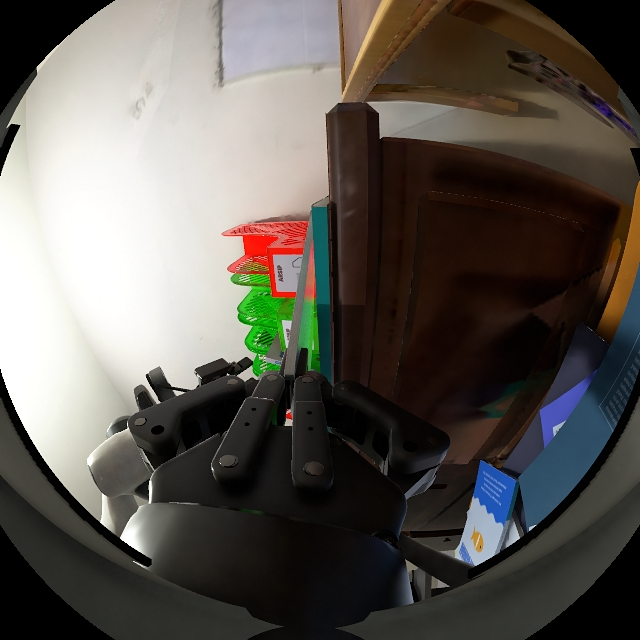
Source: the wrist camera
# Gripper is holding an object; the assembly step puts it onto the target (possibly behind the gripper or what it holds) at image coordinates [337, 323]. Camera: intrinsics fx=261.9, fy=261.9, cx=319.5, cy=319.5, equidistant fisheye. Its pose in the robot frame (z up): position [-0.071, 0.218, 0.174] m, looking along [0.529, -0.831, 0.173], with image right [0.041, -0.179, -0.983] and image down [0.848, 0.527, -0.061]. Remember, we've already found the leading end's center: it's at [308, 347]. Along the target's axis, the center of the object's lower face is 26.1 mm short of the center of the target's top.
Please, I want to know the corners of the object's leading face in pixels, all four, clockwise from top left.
[316, 209], [313, 338], [303, 452], [294, 376]
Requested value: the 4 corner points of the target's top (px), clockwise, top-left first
[311, 204], [345, 185], [345, 360], [325, 469]
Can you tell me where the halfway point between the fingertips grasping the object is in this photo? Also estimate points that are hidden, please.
[296, 362]
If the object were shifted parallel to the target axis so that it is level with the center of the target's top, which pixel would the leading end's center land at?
[334, 350]
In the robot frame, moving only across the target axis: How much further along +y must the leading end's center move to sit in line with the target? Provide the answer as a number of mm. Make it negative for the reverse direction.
-29.2
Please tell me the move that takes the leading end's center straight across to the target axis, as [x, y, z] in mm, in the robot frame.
[-12.4, -29.2, 0.0]
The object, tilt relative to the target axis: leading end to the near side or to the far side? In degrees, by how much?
far side, 10 degrees
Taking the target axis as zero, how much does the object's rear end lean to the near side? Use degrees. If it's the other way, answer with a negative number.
+10
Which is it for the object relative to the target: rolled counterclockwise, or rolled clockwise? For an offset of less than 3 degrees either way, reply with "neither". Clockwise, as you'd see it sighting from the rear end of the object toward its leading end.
clockwise
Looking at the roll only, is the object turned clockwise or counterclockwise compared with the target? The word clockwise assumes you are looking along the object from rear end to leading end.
clockwise
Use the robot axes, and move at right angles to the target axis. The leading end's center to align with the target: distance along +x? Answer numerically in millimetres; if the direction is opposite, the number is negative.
-12.4
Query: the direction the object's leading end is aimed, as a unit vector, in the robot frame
[0.09, -0.14, -0.99]
